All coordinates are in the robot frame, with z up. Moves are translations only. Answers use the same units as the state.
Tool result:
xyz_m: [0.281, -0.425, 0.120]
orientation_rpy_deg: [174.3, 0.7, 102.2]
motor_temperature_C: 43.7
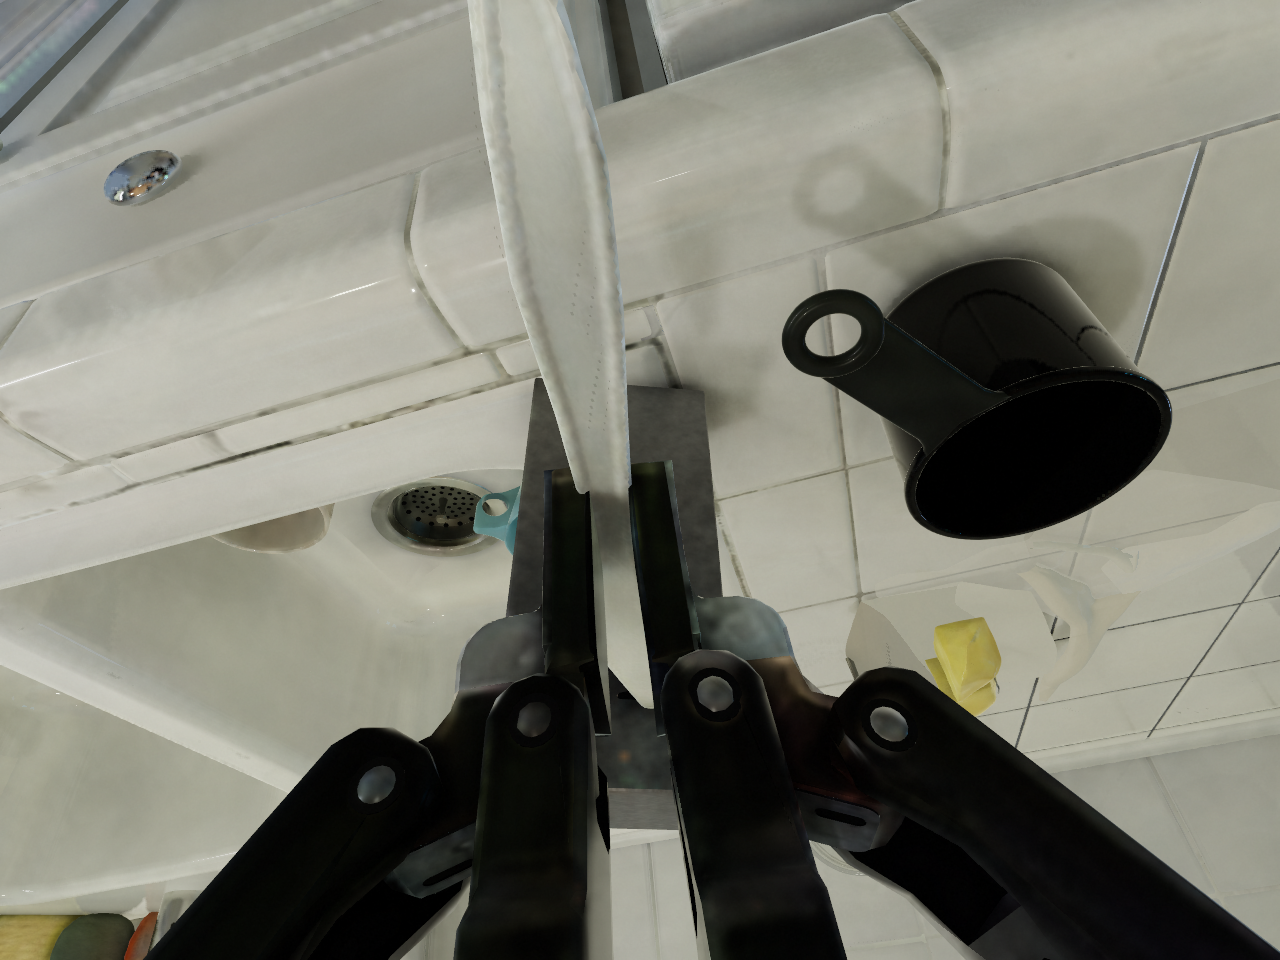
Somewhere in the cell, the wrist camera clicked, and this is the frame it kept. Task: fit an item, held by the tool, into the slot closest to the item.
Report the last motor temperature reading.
43.7 C

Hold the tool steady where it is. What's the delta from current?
[0.000, 0.000, 0.000]
